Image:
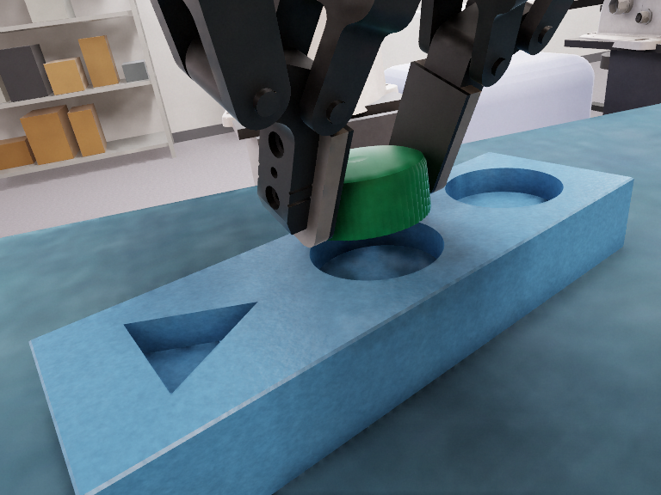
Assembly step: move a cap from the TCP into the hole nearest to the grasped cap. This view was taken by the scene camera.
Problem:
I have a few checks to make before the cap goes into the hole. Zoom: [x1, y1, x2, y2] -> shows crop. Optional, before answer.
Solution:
[310, 50, 580, 320]
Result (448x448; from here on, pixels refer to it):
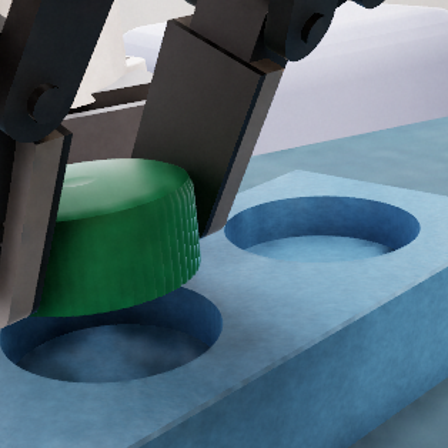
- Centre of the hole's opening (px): [109, 325]
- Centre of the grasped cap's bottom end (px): [89, 272]
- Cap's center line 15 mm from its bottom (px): [78, 196]
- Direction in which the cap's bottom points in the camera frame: [0.16, 0.91, 0.39]
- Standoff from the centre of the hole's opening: 10.0 mm
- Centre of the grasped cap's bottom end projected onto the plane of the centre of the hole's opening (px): [94, 319]
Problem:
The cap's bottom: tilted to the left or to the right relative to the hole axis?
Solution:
Right
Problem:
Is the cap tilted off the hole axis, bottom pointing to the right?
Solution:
Yes
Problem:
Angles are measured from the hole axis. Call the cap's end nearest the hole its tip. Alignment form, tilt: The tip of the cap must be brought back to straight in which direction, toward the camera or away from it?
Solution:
The tip must be brought back 4° away from the camera.
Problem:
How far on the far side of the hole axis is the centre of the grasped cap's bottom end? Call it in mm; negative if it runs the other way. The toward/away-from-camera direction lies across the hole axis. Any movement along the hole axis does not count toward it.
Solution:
3.3
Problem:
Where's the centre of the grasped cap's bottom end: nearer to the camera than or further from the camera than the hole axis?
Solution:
Further
